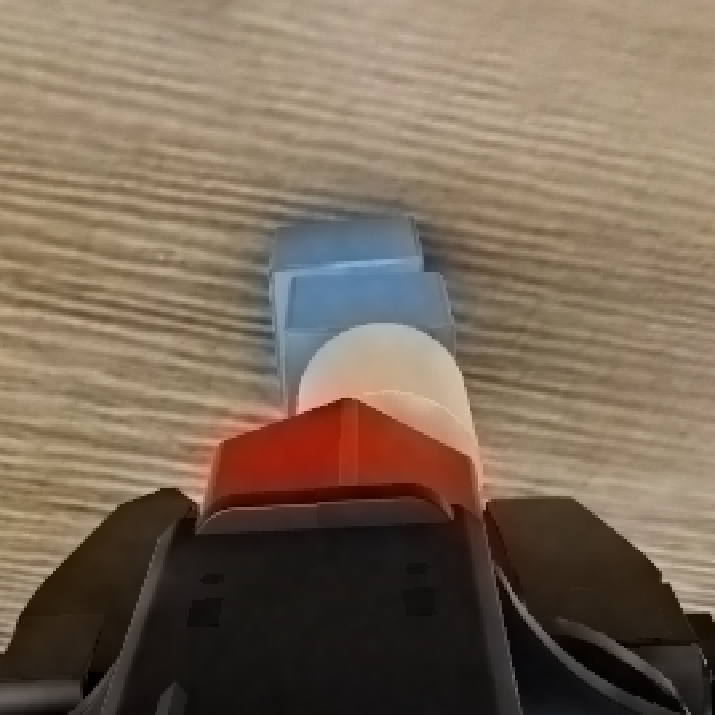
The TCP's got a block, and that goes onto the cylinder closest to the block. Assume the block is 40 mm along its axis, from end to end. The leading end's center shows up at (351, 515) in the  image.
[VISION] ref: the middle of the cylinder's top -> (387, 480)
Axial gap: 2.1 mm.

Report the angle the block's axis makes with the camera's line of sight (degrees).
29 deg
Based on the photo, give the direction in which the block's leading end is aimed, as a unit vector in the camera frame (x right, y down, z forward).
[-0.02, -0.32, 0.95]
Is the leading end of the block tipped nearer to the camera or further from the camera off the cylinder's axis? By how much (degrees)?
nearer, 1 deg
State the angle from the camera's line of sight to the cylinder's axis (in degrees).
27 deg
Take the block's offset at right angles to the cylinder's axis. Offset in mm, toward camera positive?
-5 mm
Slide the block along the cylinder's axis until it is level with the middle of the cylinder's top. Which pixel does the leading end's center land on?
(351, 508)
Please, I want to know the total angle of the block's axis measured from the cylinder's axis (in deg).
1 deg
